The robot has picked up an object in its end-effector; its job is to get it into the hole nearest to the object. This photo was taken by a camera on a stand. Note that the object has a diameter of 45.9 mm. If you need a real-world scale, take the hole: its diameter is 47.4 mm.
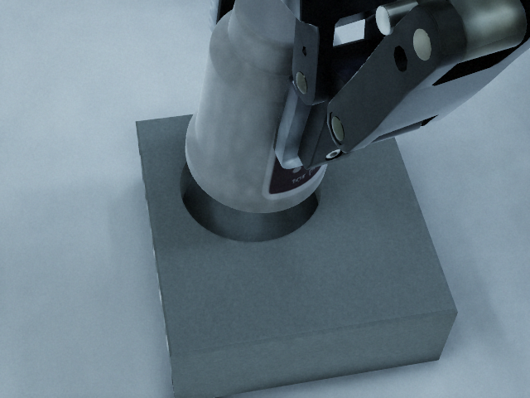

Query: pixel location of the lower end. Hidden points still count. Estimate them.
(256, 154)
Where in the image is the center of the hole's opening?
(251, 183)
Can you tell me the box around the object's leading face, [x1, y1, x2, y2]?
[185, 97, 325, 214]
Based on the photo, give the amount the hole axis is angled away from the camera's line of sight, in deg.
37
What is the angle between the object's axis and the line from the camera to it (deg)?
34
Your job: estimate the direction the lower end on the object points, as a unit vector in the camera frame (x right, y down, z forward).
[-0.12, 0.51, 0.85]
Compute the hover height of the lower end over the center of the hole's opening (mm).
13
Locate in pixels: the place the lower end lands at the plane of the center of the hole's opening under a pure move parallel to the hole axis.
(255, 178)
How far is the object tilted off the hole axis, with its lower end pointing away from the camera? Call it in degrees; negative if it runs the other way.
5
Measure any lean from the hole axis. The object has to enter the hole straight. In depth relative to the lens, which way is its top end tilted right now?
Toward the lens
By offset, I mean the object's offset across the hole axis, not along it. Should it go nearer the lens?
Yes
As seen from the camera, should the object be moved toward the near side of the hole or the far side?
near
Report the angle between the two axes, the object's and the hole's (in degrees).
8
